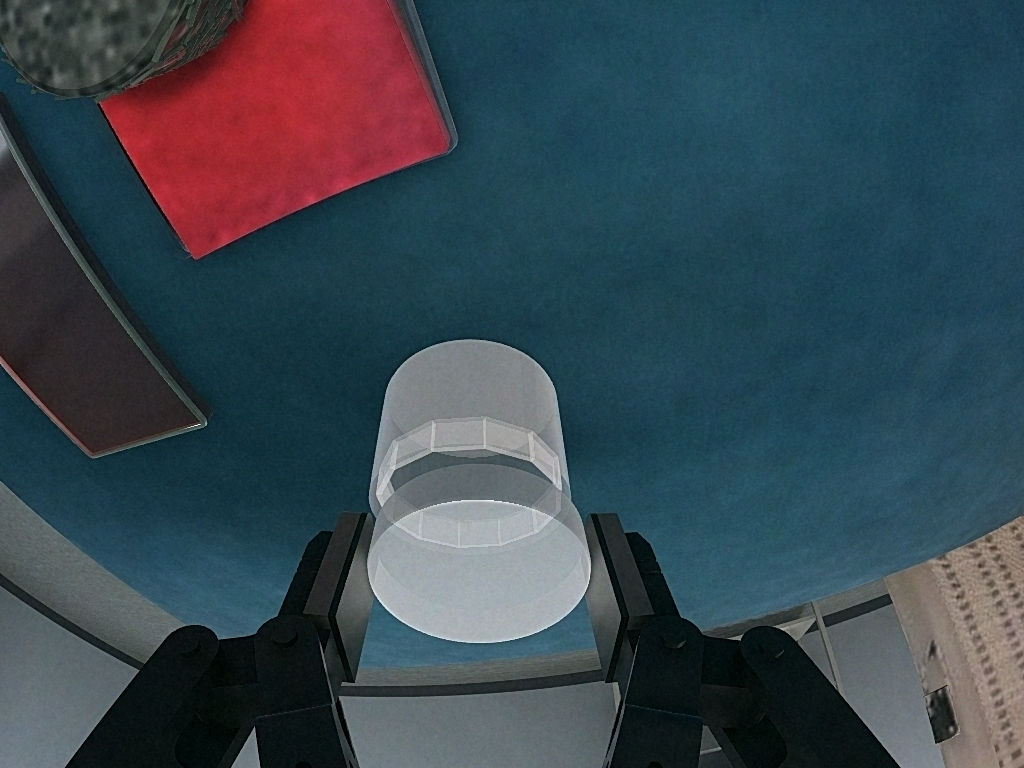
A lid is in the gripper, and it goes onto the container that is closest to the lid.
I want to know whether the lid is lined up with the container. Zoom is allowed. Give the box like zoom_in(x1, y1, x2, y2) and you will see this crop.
zoom_in(240, 360, 600, 720)
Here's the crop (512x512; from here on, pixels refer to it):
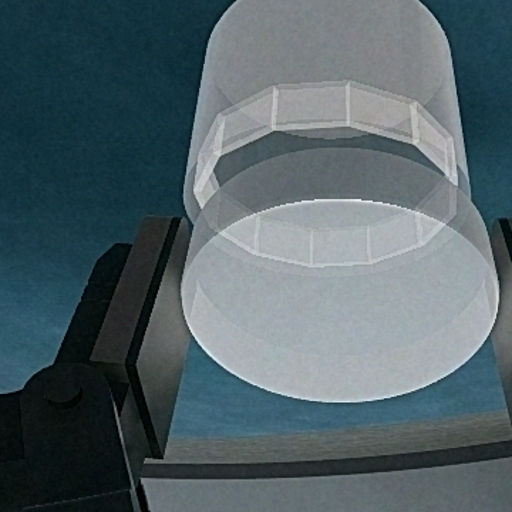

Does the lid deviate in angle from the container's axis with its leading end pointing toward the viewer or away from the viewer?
Away

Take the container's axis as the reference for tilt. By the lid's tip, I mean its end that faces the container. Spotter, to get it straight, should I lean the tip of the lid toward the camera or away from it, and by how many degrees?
Toward the camera, 15.6°

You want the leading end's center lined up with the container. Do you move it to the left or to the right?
Left

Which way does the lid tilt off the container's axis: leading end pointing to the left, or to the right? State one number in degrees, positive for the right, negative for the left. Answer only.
+0.6

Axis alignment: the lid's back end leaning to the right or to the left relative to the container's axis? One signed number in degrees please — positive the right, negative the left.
-0.6

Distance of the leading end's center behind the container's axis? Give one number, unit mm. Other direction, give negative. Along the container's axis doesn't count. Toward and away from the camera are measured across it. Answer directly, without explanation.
+7.0

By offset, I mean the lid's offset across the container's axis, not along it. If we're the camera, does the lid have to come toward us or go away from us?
toward us
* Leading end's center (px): [340, 266]
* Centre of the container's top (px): [326, 204]
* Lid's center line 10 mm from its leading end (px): [340, 308]
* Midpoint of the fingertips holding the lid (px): [340, 272]
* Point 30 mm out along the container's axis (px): [326, 360]
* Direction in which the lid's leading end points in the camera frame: [-0.05, -0.47, 0.88]
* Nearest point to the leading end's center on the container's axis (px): [326, 247]
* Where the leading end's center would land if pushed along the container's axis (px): [339, 224]
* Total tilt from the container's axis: 15.6°
